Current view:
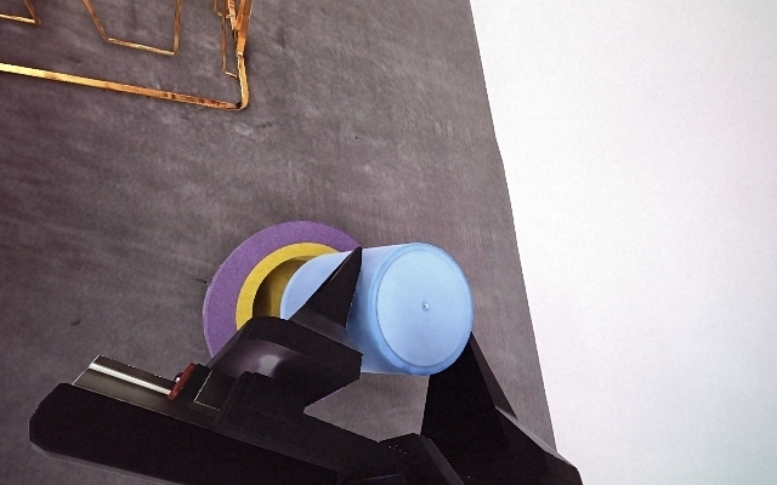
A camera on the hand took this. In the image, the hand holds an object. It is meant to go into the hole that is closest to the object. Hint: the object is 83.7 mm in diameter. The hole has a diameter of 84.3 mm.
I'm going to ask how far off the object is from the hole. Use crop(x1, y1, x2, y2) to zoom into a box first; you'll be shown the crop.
crop(170, 110, 520, 460)
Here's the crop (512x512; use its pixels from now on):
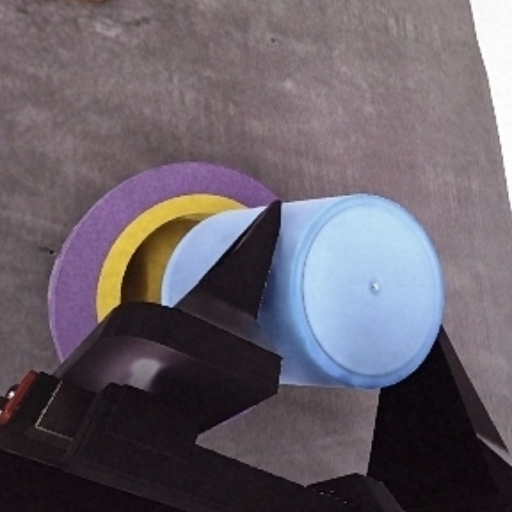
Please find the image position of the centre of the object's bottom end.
[247, 290]
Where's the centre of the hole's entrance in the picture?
[205, 290]
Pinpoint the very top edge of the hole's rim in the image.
[216, 213]
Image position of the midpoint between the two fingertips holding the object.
[347, 249]
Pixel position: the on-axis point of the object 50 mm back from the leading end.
[291, 289]
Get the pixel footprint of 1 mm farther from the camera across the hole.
1.8
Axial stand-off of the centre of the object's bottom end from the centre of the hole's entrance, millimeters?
Hard to tell at this size: about 4 to 29 mm. A closer look would settle it.
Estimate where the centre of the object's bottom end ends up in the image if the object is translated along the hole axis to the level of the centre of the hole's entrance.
[229, 289]
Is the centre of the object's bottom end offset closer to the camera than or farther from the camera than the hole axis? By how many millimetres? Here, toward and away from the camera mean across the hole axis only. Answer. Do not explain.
farther, 13.2 mm
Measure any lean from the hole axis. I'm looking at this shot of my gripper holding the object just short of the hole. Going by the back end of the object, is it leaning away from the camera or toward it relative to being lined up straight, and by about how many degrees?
Toward the camera, 3°
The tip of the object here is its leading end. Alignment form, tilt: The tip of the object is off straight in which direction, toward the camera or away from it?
The tip is off straight by 3° away from the camera.
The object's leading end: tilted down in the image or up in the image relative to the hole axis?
down
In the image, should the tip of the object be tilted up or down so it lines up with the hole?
up
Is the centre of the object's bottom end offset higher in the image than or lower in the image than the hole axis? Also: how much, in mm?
higher, 1.5 mm
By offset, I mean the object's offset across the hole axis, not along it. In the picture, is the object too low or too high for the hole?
It's too high in the picture.
